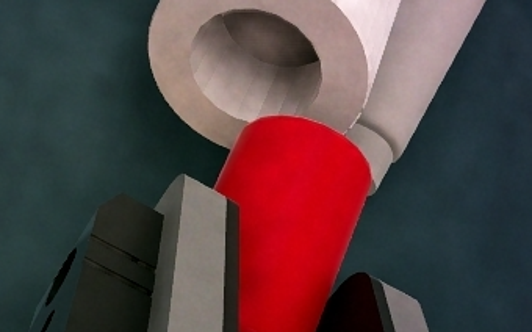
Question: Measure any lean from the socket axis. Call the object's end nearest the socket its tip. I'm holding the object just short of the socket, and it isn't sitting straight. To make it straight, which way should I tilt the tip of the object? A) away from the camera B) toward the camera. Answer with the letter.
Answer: A
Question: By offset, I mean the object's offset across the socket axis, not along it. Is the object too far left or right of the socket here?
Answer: right
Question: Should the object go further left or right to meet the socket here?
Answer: left
